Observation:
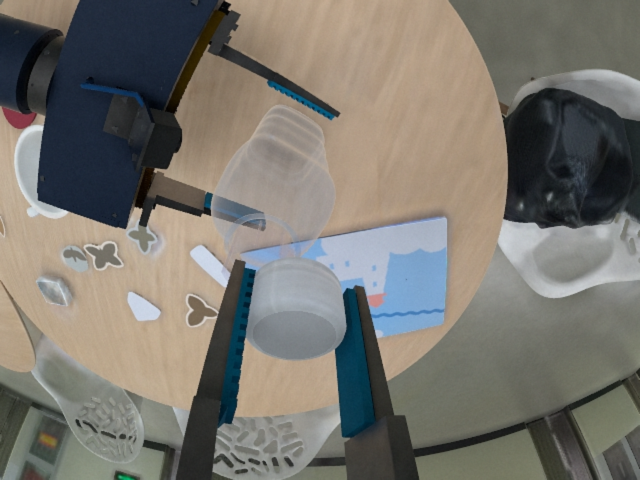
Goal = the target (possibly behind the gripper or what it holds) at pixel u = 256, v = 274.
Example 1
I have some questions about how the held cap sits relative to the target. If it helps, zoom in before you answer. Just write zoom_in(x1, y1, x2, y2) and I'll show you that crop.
zoom_in(160, 200, 420, 460)
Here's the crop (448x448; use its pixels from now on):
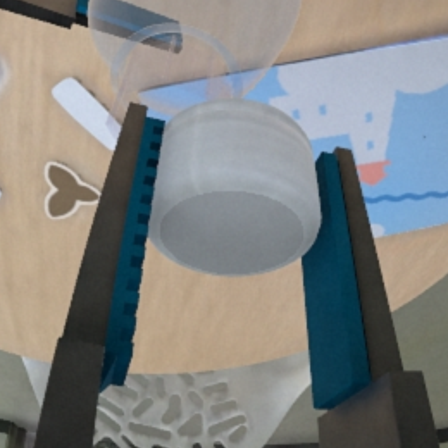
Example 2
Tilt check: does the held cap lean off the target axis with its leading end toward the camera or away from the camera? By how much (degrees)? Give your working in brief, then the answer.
If it were straight, the held cap would be seen about 42° from end-on
It's seen about 45° from end-on
Its rear end leans 45 - 42 = 3° away from the camera, so its leading end points toward the camera
Final answer: toward, 3°
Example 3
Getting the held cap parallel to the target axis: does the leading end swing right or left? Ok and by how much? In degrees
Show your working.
Leading end at [233, 152]
20 mm back along its center line: [231, 229]
If it were straight, that would be at [231, 225]
The difference has a component of 1.2 px right
At about 5.51 px/mm, that's 1.2 / 5.51 = 0.2 mm
Its rear end leans asin(0.2 / 20) = 1° that way, so its leading end points left
Final answer: right, 1°
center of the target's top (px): [166, 128]
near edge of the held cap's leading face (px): [243, 93]
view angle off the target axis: 40°
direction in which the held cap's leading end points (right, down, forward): [-0.04, -0.59, 0.81]
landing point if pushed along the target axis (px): [233, 129]
